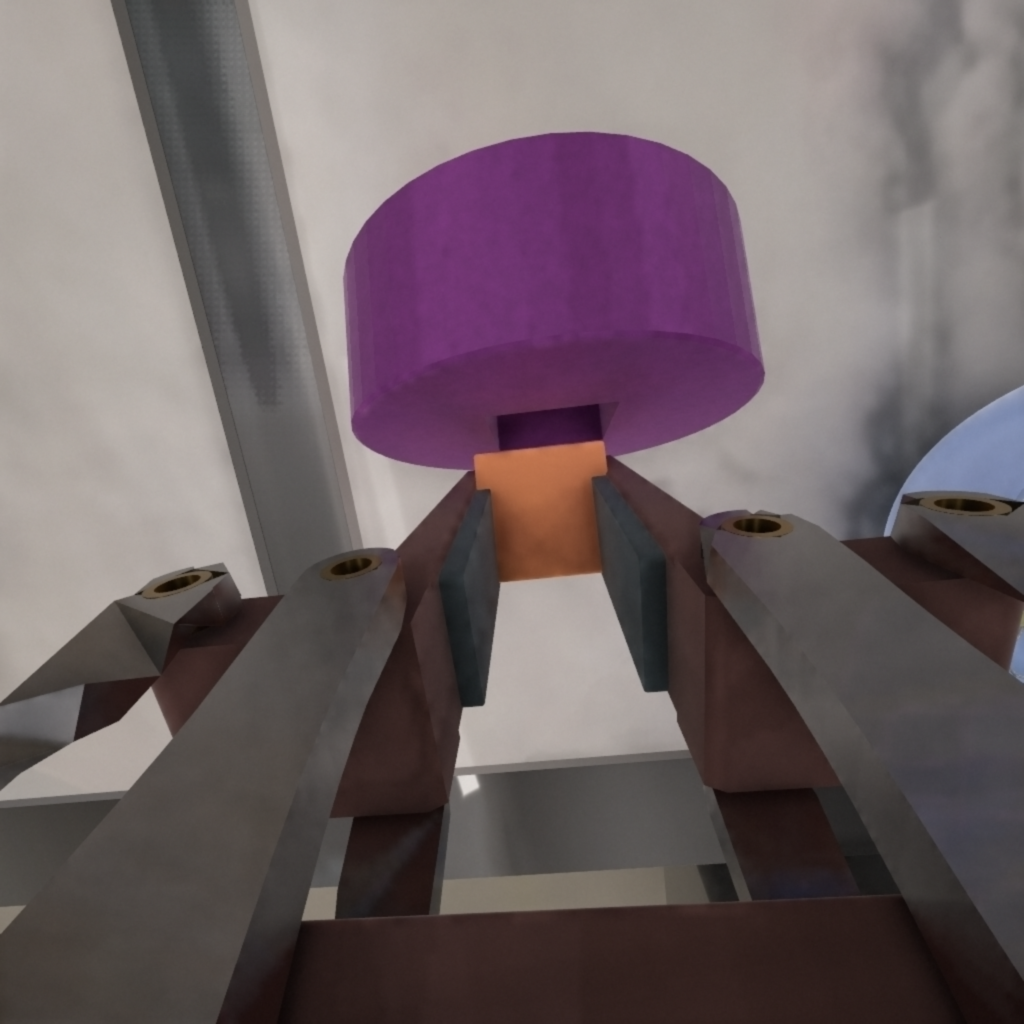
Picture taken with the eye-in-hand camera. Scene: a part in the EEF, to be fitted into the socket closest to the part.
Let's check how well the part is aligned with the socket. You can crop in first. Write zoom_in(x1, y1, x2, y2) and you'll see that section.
zoom_in(340, 370, 660, 690)
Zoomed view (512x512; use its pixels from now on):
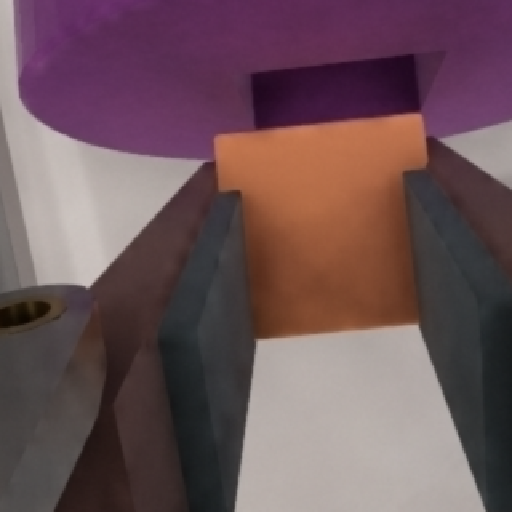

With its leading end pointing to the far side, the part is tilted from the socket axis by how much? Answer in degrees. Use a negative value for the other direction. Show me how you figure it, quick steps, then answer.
If it were straight, the part would be seen about 78° from end-on
It's seen about 78° from end-on
Its rear end leans 78 - 78 = 0°
Answer: 0

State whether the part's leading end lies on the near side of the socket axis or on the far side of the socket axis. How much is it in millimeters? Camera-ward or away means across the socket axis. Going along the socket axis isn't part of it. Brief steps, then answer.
Leading end at (316,147), socket at (337,95)
Gap along the axis ≈ 8.8 mm
Pushed straight in, it lands at (311,91)
Its miss has a component of 7.7 px to the near side
Scale that way ≈ 1.83 px/mm
Offset = 7.7 / 1.83 = 4.2 mm
Answer: Near side, 4.2 mm
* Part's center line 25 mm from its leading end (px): (334,312)
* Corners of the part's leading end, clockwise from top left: (212,134), (422,111), (396,156), (236,173)
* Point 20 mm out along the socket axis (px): (350,220)
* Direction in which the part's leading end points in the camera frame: [-0.10, -0.99, 0.10]
